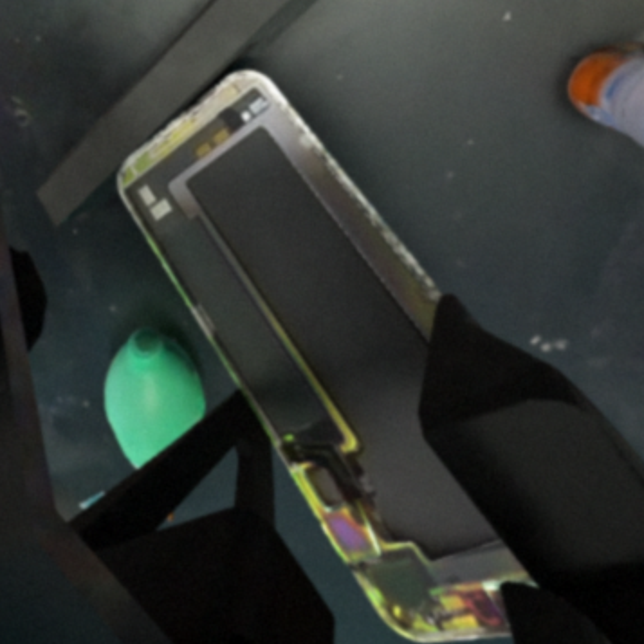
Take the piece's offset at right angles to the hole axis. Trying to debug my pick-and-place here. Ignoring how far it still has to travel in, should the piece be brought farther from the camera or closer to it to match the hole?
Farther

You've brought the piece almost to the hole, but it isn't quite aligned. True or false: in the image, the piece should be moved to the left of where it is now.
False

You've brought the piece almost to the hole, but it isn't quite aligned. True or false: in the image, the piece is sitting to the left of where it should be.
True

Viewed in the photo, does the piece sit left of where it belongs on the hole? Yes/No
Yes

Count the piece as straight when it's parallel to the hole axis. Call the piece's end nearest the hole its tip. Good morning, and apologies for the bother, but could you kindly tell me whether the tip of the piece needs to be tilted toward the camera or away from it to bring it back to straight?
Away

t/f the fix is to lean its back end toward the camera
true

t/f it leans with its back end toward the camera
false

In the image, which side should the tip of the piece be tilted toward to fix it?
Left

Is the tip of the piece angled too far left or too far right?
Too far right

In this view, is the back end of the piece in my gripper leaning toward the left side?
Yes
